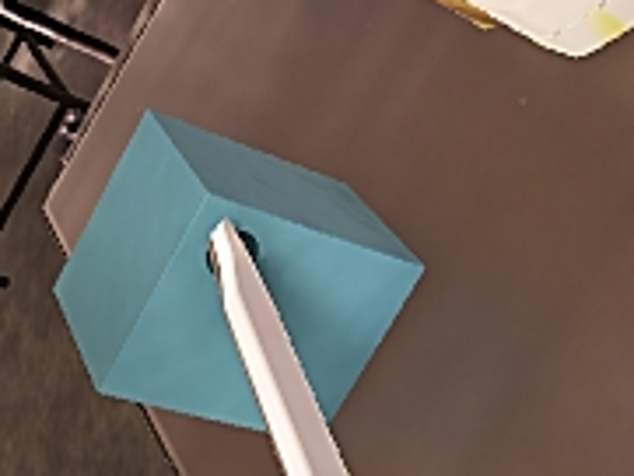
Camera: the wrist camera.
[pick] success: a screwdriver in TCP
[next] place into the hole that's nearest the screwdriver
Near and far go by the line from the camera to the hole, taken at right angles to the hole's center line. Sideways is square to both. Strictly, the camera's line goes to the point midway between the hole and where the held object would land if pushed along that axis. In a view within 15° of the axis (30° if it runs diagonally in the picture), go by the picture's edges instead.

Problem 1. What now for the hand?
Swing the screwdriver's back end 9 deg to the right, pivoting on its leading end. Move the screwdriver 10 mm further from the camera. Then push it straight in.
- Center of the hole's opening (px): [231, 254]
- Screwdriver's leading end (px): [217, 230]
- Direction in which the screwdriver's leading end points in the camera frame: [-0.23, -0.43, 0.88]
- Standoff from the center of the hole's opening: 5 mm
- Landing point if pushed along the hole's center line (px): [208, 217]
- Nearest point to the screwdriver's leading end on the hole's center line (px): [240, 268]
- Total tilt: 9 deg
